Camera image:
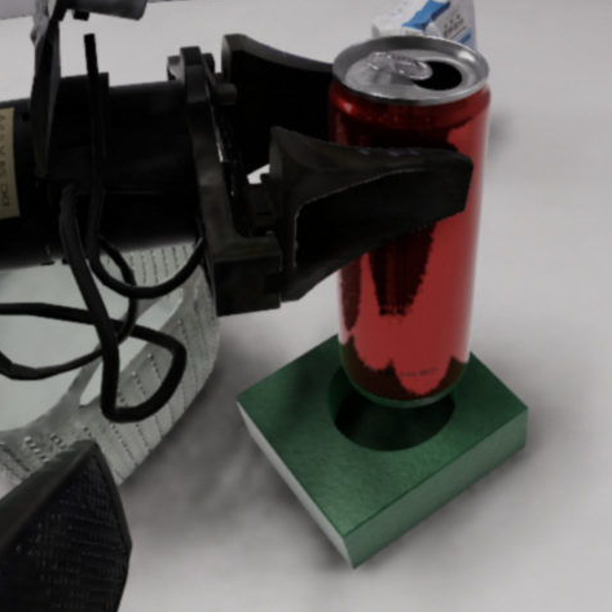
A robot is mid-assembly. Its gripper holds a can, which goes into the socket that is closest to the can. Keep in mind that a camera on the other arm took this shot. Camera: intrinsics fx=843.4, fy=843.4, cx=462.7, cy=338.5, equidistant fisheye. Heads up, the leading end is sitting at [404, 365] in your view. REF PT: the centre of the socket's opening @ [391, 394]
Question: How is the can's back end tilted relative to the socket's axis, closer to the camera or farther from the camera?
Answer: farther
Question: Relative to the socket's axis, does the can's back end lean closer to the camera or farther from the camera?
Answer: farther
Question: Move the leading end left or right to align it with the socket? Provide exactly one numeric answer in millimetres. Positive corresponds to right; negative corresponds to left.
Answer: -8
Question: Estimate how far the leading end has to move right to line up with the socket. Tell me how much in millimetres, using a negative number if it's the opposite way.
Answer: -8
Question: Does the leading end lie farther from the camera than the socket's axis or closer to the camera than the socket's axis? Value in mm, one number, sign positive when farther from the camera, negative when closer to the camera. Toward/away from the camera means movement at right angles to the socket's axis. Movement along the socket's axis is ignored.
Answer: 11
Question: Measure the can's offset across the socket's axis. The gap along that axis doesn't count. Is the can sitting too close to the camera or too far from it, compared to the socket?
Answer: Too far
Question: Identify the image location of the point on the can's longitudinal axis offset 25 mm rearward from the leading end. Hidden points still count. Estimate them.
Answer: [404, 325]
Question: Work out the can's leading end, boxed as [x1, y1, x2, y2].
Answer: [345, 326, 462, 409]
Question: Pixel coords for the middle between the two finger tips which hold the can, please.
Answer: [435, 138]
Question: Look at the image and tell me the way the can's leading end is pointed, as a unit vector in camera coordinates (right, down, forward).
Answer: [-0.06, 0.73, 0.68]
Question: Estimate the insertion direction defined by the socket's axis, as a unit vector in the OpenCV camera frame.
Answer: [0.02, 0.61, 0.79]
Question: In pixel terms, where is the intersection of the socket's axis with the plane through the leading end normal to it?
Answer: [390, 387]
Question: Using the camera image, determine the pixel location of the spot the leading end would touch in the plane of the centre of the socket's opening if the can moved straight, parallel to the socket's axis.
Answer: [405, 373]
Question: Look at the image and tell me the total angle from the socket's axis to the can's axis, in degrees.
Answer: 10
